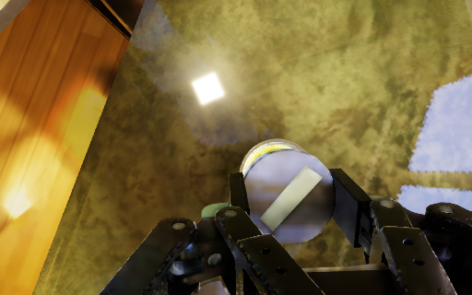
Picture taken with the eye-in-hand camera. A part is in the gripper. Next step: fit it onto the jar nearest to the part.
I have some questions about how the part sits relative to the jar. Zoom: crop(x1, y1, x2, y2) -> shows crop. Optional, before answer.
crop(230, 120, 390, 280)
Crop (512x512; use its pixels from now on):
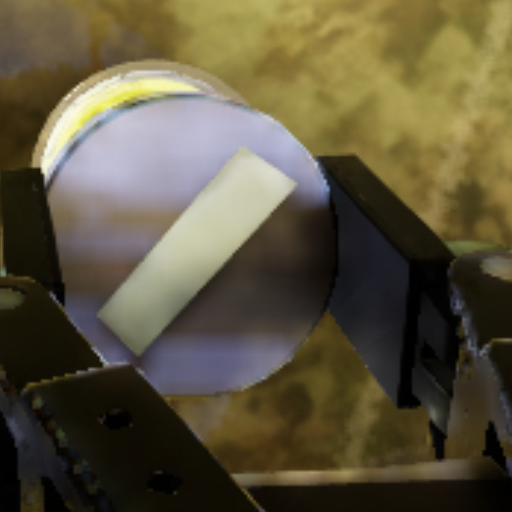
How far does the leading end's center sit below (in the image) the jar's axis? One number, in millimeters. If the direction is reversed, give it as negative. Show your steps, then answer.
Leading end at (177, 234), jar at (158, 184)
Gap along the axis ≈ 3.9 mm
Pushed straight on, it lands at (174, 233)
Its miss has a component of 48.7 px toward the bottom of the picture
Scale that way ≈ 6.25 px/mm
Offset = 48.7 / 6.25 = 7.8 mm
Answer: +7.8
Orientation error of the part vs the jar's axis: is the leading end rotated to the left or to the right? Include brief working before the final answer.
Leading end at (177, 234)
10 mm back along its center line: (187, 243)
If it were straight, that would be at (184, 240)
The difference has a component of 3.9 px to the right
At about 6.83 px/mm, that's 3.9 / 6.83 = 0.6 mm
Its back end leans asin(0.6 / 10) = 3° that way, so its leading end points to the left
Answer: Left
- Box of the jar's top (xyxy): [38, 64, 280, 305]
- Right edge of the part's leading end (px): (322, 234)
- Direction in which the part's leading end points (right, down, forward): [-0.01, 0.01, 1.00]
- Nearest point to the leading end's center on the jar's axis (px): (160, 185)
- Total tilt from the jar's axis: 5 degrees
